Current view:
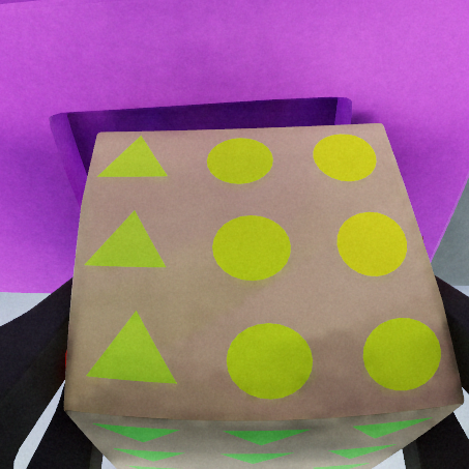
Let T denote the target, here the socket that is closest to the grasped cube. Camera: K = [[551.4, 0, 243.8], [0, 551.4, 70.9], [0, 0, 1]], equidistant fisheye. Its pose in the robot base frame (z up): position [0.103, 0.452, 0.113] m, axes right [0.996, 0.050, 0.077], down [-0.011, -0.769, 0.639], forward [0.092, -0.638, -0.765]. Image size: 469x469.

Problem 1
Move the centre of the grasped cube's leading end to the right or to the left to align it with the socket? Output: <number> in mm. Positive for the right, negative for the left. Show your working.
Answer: Leading end at (244, 213), socket at (208, 200)
Gap along the axis ≈ 4.1 mm
Pushed straight in, it lands at (243, 199)
Its miss has a component of 35.0 px to the right
Scale that way ≈ 4.26 px/mm
Offset = 35.0 / 4.26 = 8.2 mm
Final answer: -8.2
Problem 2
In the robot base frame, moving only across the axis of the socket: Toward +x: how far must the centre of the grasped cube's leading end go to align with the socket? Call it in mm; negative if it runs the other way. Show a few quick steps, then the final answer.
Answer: Move to the right ≈ -8.2 mm, along [1.00, 0.07, 0.00]
Move away from the viewer ≈ -0.3 mm, along [0.07, -1.00, 0.00]
x: -8.2 × 1.0 + -0.3 × 0.07 = -8.2 mm
Final answer: -8.2
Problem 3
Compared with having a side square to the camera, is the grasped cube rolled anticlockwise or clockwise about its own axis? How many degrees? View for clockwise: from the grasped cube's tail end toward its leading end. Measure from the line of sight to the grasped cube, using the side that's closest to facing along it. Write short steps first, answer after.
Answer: Across its leading end, its midline runs from (123, 214) to (366, 207)
Square to the camera, that would run from (123, 213) to (366, 208)
So it's rolled about 1° anticlockwise
Final answer: 1° anticlockwise
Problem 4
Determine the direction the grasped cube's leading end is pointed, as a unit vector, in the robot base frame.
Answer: [0.06, 0.00, -1.00]
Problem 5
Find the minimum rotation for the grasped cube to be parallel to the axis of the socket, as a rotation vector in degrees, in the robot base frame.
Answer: [0, 3, 0]
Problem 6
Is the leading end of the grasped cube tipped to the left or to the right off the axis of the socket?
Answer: Right
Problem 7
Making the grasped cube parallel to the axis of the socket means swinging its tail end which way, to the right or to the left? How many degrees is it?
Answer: 3° right
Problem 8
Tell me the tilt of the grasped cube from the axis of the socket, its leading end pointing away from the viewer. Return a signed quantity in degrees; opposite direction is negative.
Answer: 0
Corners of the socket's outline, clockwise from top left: (43, 113), (355, 93), (327, 256), (106, 270)
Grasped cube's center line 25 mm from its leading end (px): (247, 310)
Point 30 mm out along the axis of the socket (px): (214, 316)
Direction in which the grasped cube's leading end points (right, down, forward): [-0.02, -0.64, 0.77]
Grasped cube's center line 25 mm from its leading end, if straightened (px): (254, 310)
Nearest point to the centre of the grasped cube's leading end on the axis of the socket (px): (209, 214)
